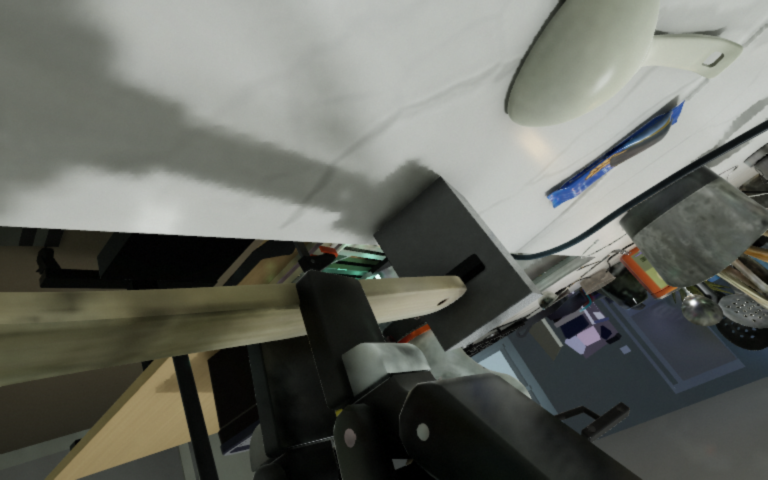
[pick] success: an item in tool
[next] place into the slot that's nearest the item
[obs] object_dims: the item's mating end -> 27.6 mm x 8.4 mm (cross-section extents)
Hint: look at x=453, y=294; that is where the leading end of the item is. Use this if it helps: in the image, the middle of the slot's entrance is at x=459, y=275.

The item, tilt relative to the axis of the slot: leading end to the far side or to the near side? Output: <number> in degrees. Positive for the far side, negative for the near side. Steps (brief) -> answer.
If it were straight, the item would be seen about 19° from end-on
It's seen about 24° from end-on
Its rear end leans 24 - 19 = 5° to the far side, so its leading end points to the near side
Answer: -5
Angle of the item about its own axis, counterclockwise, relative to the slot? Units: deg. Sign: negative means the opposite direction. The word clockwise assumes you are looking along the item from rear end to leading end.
-1
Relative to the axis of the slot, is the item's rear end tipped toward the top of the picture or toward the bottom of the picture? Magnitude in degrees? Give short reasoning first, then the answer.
Leading end at x=453, y=294
50 mm back along its center line: x=410, y=297
If it were straight, that would be at x=418, y=290
The difference has a component of 8.4 px toward the bottom of the picture
At about 2.16 px/mm, that's 8.4 / 2.16 = 3.9 mm
Its rear end leans asin(3.9 / 50) = 4° that way, so its leading end points toward the top of the picture
Answer: Down, 4°
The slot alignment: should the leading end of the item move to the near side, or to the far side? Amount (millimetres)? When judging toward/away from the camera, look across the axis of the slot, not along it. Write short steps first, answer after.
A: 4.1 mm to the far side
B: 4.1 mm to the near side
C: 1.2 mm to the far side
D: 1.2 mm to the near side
Leading end at x=453, y=294, slot at x=459, y=275
Gap along the axis ≈ 2.5 mm
Pushed straight in, it lands at x=454, y=294
Its miss has a component of 2.0 px to the far side
Scale that way ≈ 1.65 px/mm
Offset = 2.0 / 1.65 = 1.2 mm
Answer: D
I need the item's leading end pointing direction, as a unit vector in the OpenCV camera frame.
[0.56, 0.09, 0.82]
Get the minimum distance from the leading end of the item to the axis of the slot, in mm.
11.2 mm
